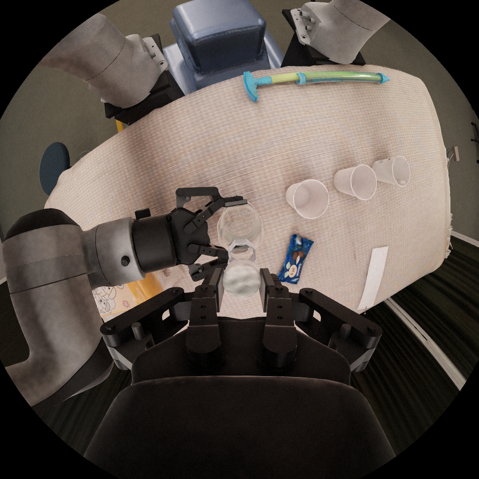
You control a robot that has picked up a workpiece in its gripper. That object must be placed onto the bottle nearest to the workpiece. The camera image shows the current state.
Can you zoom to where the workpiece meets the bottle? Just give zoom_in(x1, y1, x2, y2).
zoom_in(200, 230, 300, 330)
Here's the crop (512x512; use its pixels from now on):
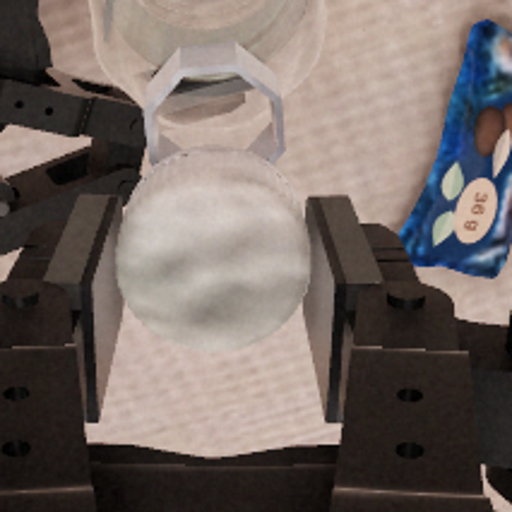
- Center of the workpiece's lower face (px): (213, 230)
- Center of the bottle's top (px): (214, 131)
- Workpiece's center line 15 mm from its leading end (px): (213, 265)
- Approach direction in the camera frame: [-0.01, -0.30, 0.95]
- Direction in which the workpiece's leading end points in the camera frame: [0.02, -0.18, 0.98]
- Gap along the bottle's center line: 8.9 mm
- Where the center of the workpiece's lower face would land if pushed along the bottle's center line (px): (212, 207)
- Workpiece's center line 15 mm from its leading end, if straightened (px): (215, 274)

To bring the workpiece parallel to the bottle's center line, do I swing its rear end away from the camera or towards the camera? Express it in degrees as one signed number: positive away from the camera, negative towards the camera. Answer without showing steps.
7

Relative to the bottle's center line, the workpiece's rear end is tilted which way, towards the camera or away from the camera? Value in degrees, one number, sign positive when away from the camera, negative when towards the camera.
-7

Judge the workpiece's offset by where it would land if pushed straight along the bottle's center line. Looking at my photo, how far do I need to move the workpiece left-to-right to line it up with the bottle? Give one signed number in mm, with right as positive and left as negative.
+0.9 mm

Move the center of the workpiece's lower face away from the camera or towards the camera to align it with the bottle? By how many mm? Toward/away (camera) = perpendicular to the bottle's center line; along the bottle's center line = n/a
Towards, 15.0 mm

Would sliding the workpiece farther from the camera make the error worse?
Yes
